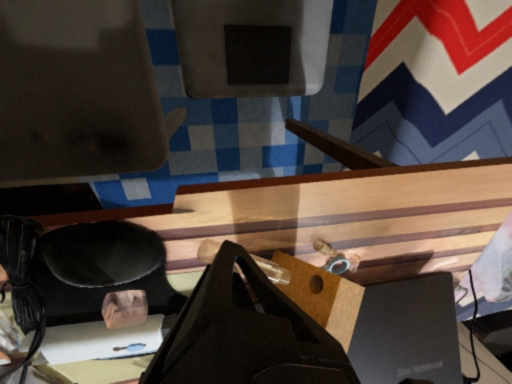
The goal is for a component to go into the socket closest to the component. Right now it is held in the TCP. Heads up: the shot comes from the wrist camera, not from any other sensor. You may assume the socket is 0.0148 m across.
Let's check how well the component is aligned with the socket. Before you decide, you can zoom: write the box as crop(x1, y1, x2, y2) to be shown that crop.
crop(230, 240, 330, 340)
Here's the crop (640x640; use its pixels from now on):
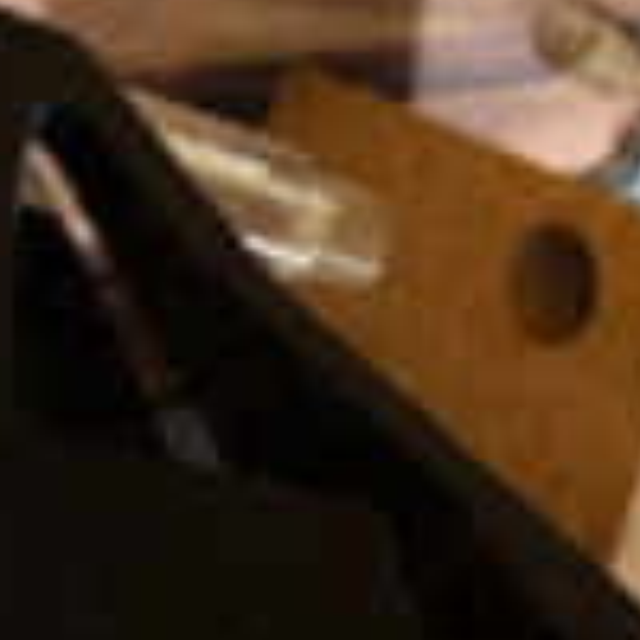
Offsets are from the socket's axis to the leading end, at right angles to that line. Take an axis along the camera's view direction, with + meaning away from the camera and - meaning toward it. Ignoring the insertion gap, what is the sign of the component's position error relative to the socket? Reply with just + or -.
+
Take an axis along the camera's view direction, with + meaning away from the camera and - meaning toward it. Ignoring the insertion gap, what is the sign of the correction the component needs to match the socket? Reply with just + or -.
-
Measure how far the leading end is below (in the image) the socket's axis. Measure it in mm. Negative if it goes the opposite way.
3.3
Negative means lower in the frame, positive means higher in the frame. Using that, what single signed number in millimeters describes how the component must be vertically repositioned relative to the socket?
+3.3 mm
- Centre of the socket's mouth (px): (549, 283)
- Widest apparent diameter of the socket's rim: 126 px
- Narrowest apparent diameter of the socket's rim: 93 px
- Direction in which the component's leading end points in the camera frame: [0.79, 0.43, 0.43]
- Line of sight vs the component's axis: 49°
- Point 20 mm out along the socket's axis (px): (435, 238)
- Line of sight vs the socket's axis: 42°
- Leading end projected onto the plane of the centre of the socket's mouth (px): (534, 306)
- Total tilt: 1°
